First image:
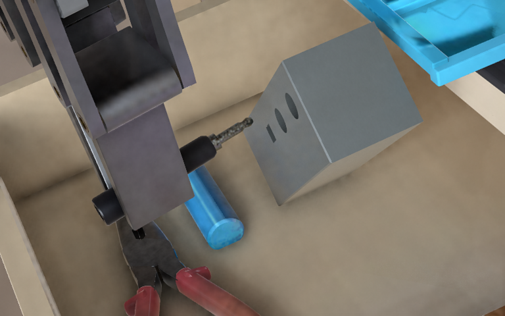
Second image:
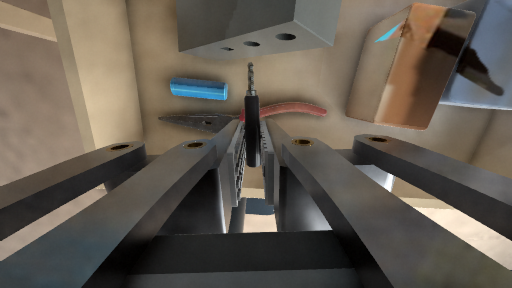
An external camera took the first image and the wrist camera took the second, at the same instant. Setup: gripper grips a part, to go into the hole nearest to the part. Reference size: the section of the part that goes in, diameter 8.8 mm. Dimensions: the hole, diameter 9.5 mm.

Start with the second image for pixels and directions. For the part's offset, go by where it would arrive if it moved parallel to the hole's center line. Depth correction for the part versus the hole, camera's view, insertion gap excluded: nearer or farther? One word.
farther
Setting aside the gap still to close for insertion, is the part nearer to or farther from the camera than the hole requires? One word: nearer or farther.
nearer
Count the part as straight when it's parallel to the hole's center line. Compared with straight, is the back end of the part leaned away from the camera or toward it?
Away from the camera
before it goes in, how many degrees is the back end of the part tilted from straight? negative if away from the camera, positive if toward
-4°
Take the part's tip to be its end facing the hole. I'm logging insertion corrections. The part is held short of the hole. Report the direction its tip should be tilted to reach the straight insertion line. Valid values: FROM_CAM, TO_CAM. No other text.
FROM_CAM
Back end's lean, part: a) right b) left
a
